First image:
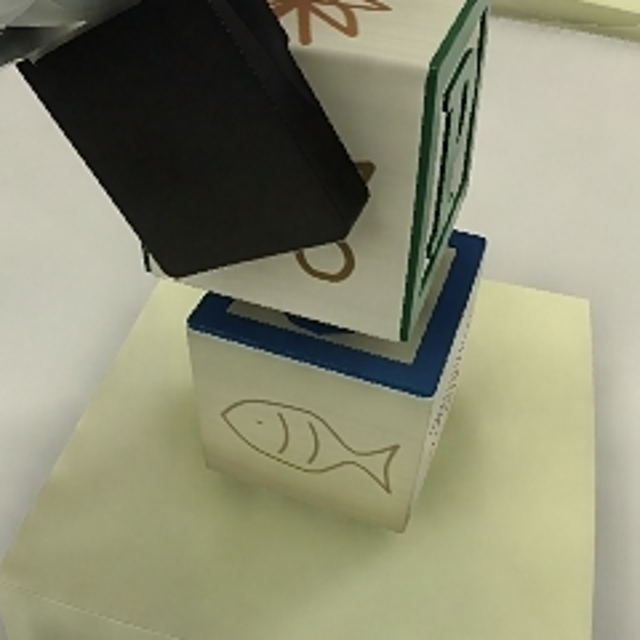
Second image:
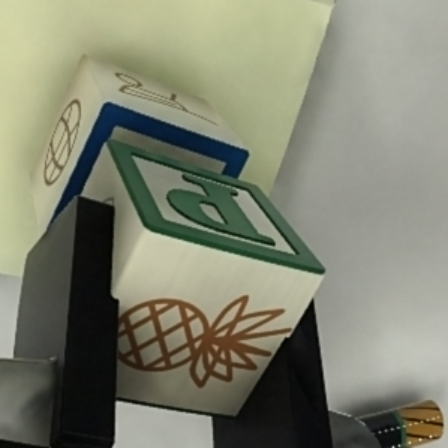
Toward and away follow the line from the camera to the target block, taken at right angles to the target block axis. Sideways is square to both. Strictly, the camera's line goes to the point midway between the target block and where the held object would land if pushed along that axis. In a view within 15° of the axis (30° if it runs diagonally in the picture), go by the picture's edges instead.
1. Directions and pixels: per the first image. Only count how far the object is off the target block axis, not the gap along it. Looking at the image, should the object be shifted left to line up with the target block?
No
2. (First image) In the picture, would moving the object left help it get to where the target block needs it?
No
